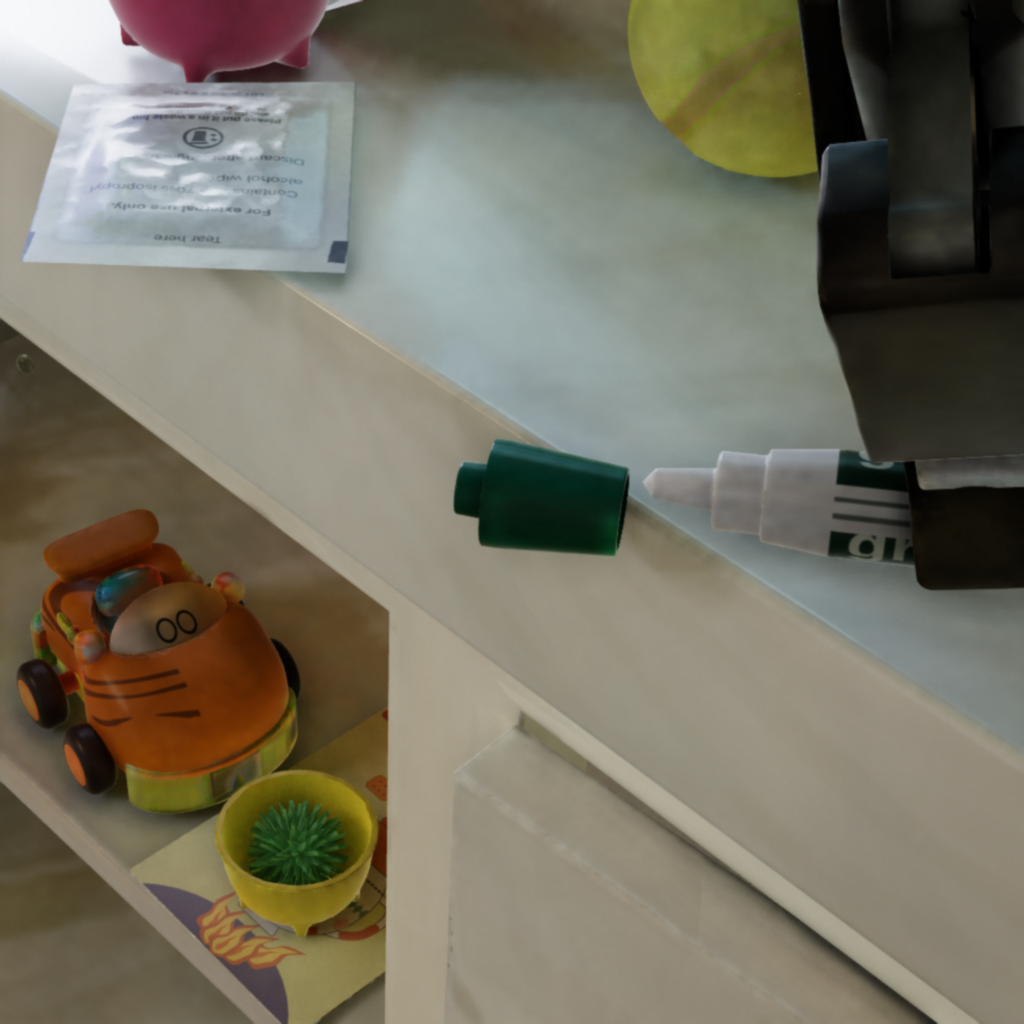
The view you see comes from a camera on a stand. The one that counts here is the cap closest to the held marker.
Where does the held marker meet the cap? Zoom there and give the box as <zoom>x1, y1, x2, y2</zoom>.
<zoom>500, 310, 790, 600</zoom>
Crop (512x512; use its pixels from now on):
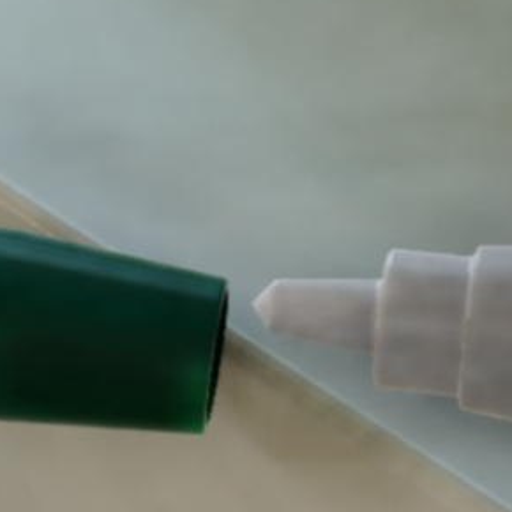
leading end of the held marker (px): (251, 303)
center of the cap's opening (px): (217, 357)
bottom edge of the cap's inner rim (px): (206, 425)
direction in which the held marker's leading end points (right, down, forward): [-0.98, -0.11, 0.15]
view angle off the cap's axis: 86 degrees
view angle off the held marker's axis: 85 degrees
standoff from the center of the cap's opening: 0.29 cm
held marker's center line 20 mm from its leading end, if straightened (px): (466, 336)
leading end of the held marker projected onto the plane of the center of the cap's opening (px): (220, 298)
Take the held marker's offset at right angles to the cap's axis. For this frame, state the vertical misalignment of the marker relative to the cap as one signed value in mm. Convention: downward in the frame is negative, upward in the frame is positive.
+5.5 mm
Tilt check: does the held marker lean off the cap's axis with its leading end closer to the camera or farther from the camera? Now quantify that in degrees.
farther, 2 degrees
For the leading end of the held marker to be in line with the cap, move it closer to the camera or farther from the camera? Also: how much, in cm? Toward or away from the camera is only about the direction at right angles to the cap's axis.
Unclear from this view: somewhere between 0.70 cm farther and 1.80 cm farther. I'd look again from closer, or from another side.
